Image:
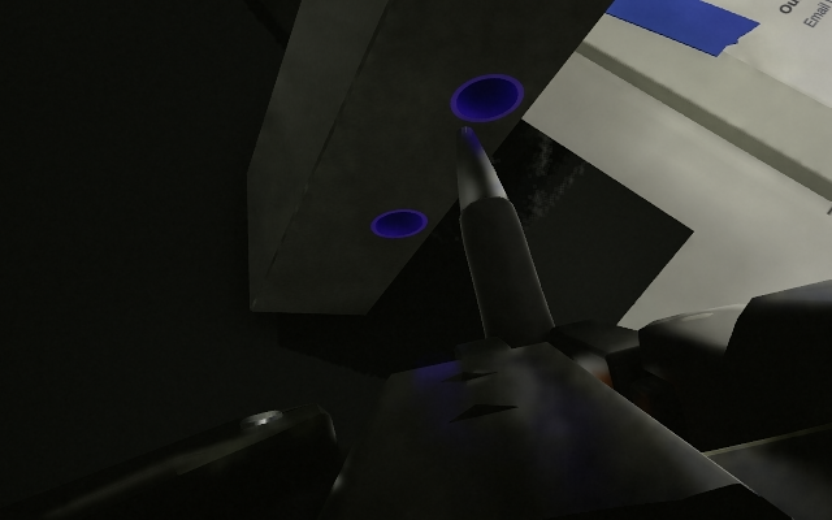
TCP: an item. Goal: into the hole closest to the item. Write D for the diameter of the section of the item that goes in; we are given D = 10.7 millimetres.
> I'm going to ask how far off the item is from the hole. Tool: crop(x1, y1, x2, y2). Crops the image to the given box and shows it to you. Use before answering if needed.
crop(270, 30, 550, 310)
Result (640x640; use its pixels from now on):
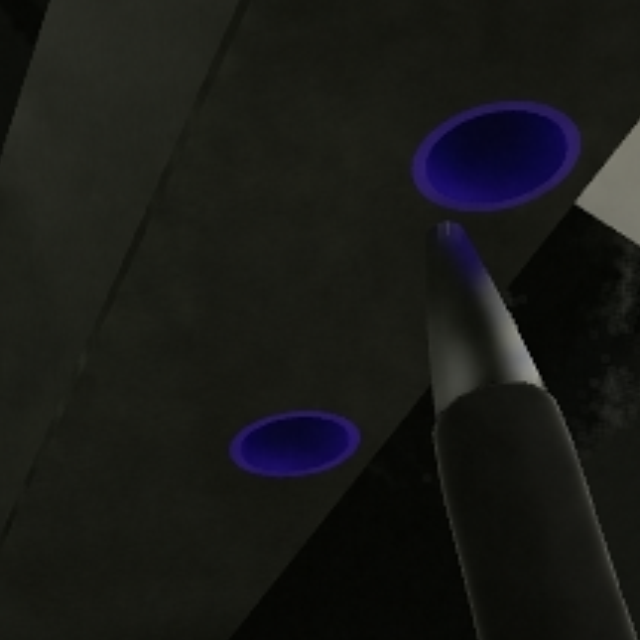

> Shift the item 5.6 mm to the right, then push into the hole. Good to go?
Not yet. Tilt the item's back end 4 degrees to the left and 4 degrees further from the camera, pivoting on its leading end. Then make that move, and push it straight in.

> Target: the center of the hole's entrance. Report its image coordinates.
[496, 158]

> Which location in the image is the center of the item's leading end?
[444, 235]

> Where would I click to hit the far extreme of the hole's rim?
[503, 201]

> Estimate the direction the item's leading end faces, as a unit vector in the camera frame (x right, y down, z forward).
[-0.17, -0.84, 0.51]

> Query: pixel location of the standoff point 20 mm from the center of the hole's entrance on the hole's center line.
[537, 356]

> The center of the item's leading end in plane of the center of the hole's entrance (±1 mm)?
No

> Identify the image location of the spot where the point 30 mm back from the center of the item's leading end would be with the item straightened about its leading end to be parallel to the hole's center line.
[503, 555]

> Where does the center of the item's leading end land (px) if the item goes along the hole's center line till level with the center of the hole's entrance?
[432, 172]
